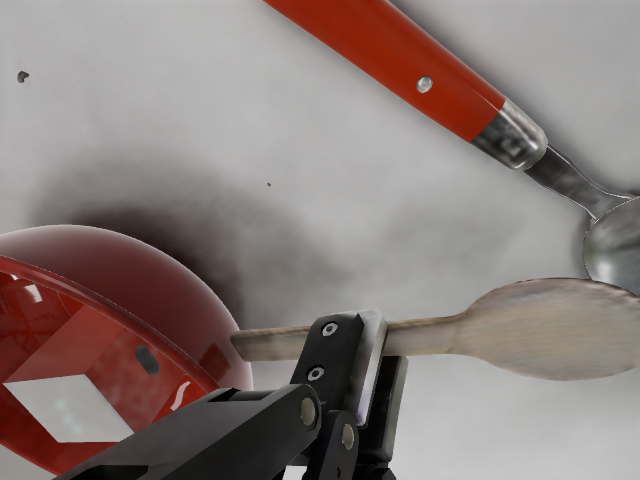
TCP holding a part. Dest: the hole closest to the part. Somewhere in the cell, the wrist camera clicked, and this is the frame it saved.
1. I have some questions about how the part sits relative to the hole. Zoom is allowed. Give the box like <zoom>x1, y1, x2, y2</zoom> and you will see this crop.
<zoom>80, 180, 380, 480</zoom>
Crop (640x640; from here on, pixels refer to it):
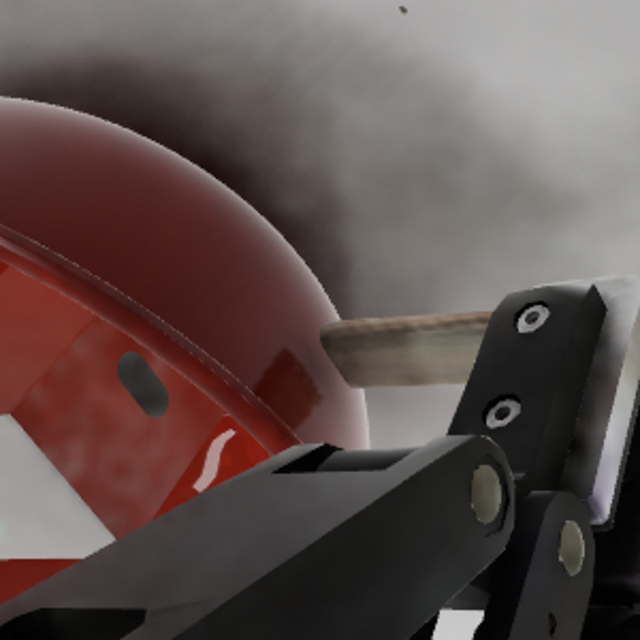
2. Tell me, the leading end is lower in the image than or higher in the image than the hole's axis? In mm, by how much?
higher, 0.9 mm
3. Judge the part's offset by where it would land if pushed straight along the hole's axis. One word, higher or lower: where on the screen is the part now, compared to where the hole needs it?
higher
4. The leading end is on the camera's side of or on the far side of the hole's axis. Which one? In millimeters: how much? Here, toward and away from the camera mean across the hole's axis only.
far side, 3.4 mm
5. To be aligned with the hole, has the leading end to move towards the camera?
yes
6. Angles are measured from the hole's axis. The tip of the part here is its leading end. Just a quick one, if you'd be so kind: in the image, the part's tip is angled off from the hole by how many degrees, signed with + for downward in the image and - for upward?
-3°
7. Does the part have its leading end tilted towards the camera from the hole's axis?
no
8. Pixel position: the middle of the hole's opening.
(143, 384)
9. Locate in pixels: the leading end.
(338, 355)
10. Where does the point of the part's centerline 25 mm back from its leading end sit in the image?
(455, 350)
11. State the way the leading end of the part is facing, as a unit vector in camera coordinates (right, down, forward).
[-0.83, 0.15, 0.54]
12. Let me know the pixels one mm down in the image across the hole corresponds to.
5.4
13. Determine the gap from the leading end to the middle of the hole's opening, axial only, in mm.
44.5 mm
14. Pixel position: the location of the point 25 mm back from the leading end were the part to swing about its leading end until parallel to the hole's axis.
(459, 340)
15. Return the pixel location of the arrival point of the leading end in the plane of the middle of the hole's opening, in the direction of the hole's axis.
(157, 378)
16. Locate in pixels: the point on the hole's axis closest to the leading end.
(326, 362)
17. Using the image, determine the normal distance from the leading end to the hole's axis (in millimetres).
3.5 mm
